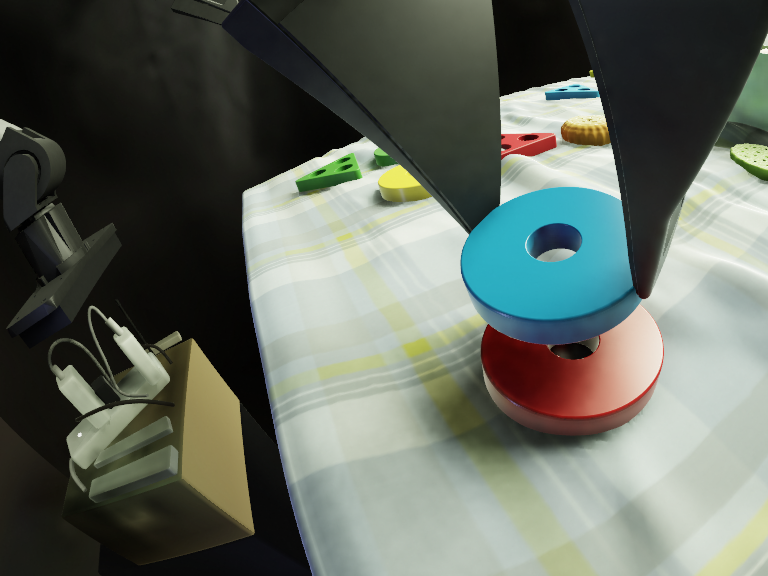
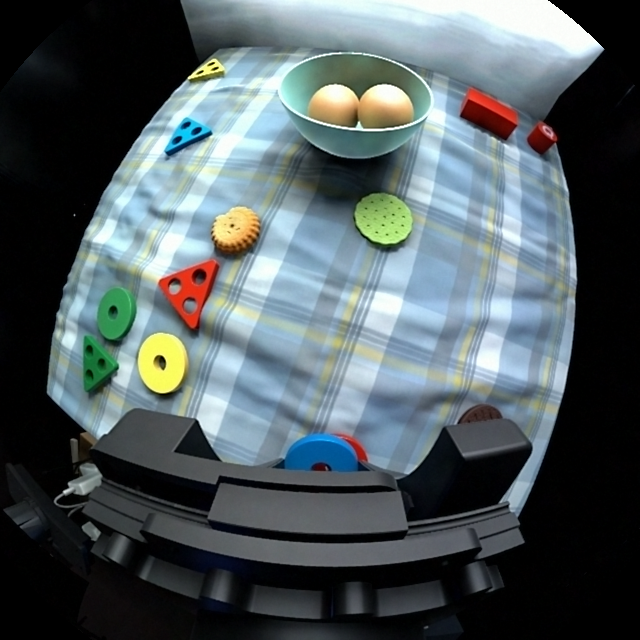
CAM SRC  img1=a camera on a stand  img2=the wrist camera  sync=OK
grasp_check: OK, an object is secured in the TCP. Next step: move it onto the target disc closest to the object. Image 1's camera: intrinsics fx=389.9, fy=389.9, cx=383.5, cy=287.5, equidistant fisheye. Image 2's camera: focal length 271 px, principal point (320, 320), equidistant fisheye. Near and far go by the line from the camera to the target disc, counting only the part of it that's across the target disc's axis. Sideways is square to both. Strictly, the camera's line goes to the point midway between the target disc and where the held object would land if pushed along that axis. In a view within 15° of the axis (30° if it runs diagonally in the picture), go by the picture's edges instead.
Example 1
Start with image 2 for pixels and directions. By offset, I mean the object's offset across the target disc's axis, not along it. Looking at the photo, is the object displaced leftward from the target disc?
Yes
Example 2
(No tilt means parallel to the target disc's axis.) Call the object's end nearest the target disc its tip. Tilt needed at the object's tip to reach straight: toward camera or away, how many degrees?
Away, 11°
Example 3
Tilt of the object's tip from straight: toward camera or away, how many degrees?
Toward, 11°
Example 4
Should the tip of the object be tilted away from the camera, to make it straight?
Yes
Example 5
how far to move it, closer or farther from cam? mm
farther, 7.7 mm
